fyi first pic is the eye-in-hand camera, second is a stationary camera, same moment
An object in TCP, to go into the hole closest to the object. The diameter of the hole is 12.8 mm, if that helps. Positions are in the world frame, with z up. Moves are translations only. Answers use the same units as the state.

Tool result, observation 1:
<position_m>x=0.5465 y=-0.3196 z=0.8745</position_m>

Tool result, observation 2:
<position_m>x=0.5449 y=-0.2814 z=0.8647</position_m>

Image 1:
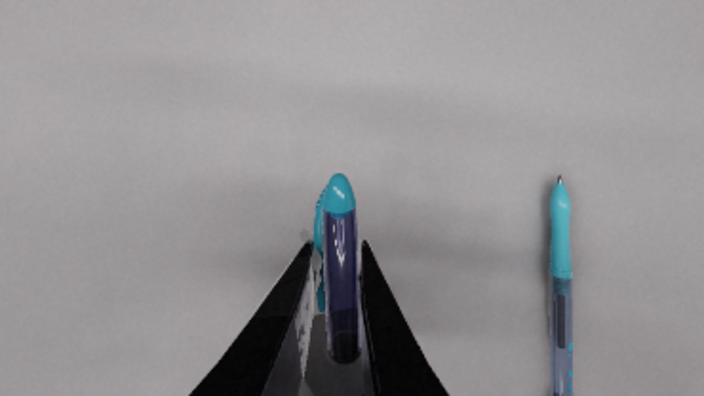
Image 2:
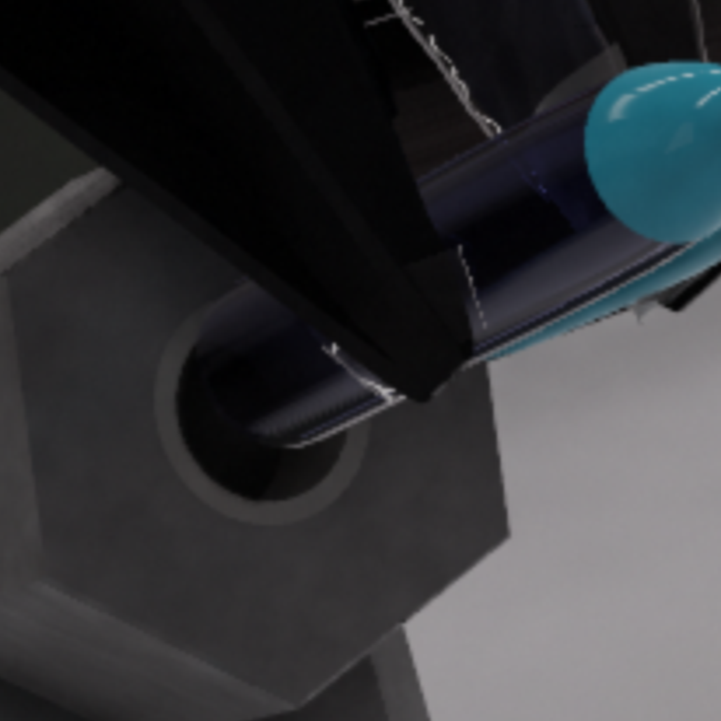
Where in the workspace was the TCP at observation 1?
x=0.5465 y=-0.3196 z=0.8745

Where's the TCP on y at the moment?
-0.2814 m

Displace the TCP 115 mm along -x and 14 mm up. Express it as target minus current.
x=-0.1150 y=0.0000 z=0.0140
